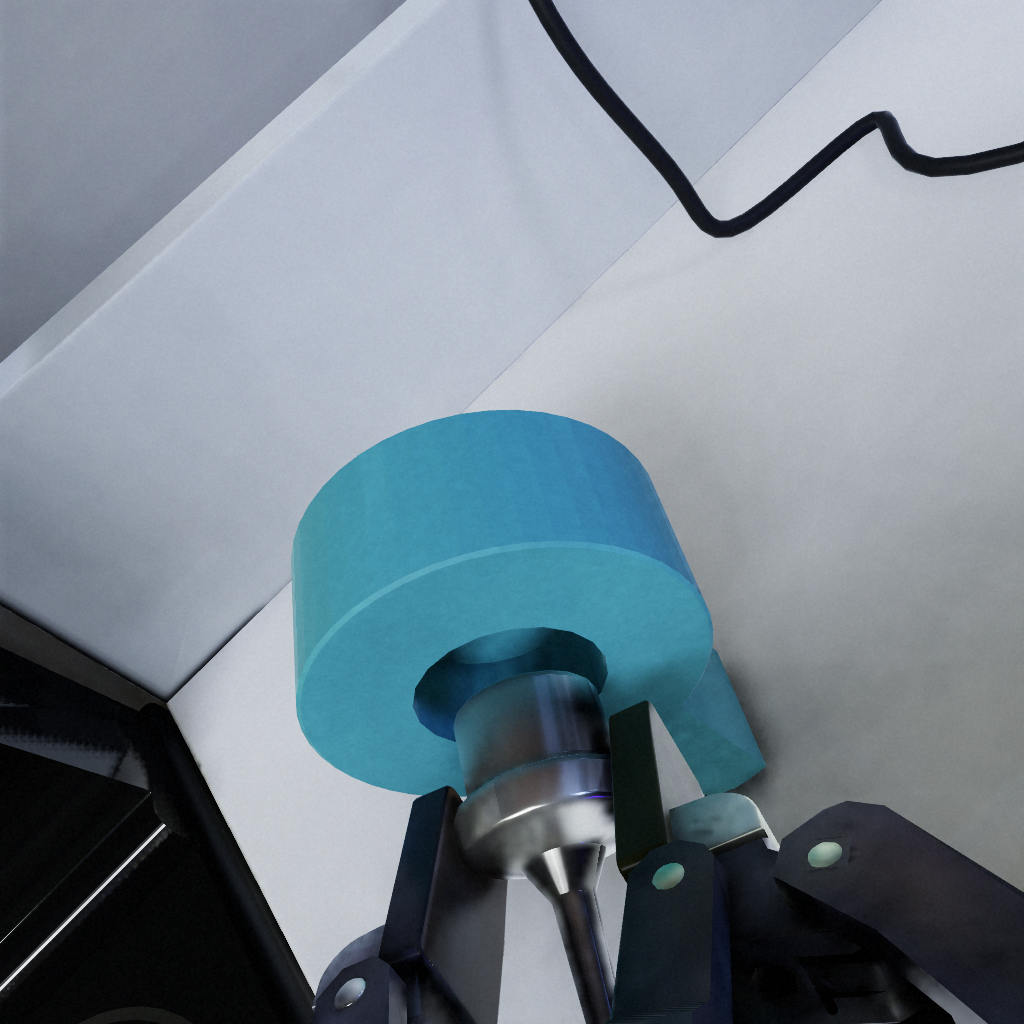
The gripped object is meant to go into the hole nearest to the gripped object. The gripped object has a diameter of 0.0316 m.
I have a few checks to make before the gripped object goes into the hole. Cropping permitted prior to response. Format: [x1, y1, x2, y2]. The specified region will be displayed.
[140, 464, 700, 1024]
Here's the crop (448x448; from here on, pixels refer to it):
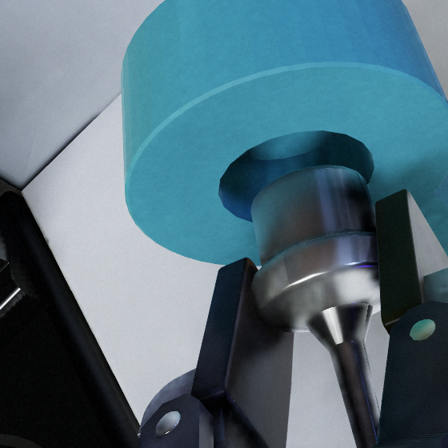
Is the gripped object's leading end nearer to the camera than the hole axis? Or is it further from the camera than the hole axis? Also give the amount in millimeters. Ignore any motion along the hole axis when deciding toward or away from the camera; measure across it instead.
2.5 mm further
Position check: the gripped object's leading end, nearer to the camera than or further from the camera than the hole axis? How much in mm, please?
2.5 mm further
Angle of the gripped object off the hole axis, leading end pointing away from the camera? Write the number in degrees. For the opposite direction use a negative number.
-5.6
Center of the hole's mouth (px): (297, 180)
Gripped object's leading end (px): (307, 194)
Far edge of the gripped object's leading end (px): (313, 218)
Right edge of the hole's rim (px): (374, 162)
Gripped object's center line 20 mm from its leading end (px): (330, 281)
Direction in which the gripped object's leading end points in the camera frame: [-0.22, -0.75, 0.62]
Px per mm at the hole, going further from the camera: 2.5
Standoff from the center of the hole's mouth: 2.3 mm
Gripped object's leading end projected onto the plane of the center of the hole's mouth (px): (305, 185)
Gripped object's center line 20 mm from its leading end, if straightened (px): (327, 277)
